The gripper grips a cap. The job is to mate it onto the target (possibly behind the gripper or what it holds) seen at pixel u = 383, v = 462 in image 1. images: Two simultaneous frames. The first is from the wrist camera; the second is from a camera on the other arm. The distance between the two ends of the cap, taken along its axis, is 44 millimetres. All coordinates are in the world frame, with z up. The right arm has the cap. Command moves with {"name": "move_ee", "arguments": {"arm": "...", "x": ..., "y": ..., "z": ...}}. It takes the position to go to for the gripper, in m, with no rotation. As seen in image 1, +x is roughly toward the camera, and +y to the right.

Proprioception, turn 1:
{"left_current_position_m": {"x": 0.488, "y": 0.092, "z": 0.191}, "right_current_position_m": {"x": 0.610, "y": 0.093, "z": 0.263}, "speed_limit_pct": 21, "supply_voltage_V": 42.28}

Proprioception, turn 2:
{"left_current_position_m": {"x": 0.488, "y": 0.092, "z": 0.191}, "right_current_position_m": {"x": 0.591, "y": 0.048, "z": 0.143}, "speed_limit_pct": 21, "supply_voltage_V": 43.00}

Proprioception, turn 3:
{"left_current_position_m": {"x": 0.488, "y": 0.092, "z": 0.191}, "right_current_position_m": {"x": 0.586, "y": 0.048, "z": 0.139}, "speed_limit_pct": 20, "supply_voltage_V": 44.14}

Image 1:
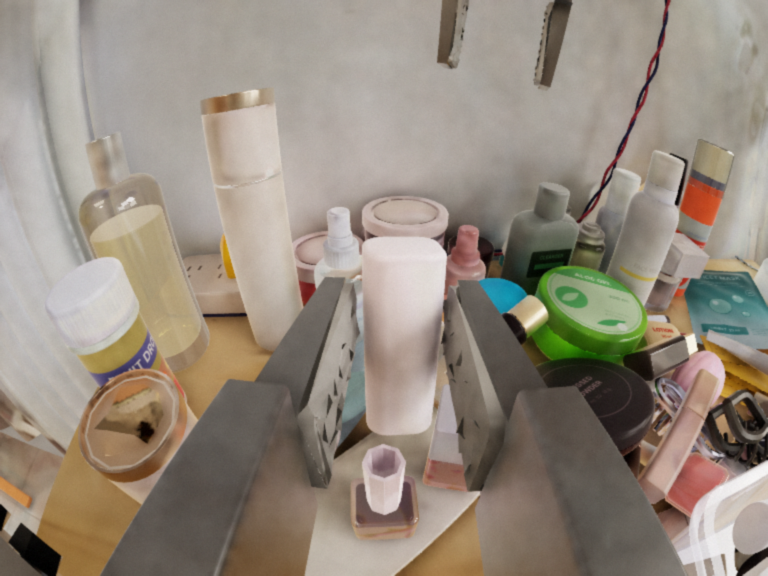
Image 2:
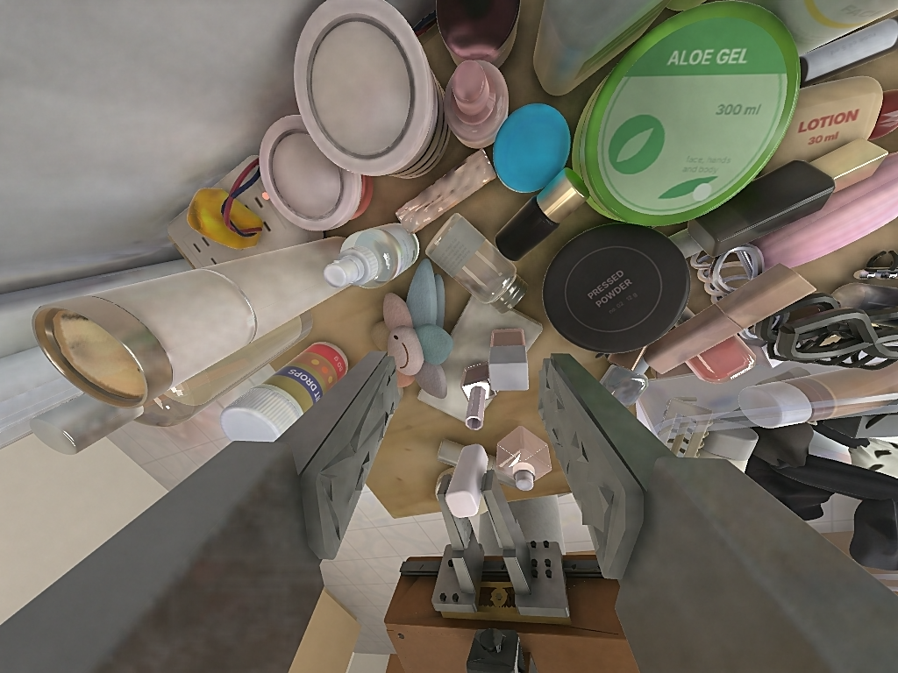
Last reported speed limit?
20%

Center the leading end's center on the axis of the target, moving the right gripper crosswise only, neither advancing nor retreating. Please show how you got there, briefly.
Now at {"x": 0.586, "y": 0.048, "z": 0.139}
Move by {"x": 0.000, "y": -0.004, "z": 0.000}
x: 0.586 + 0.000 = 0.586
y: 0.048 - 0.004 = 0.044
z: 0.139 + 0.000 = 0.139
So: {"name": "move_ee", "arguments": {"arm": "right", "x": 0.586, "y": 0.044, "z": 0.139}}

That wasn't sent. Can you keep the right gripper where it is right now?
{"name": "move_ee", "arguments": {"arm": "right", "x": 0.586, "y": 0.048, "z": 0.139}}
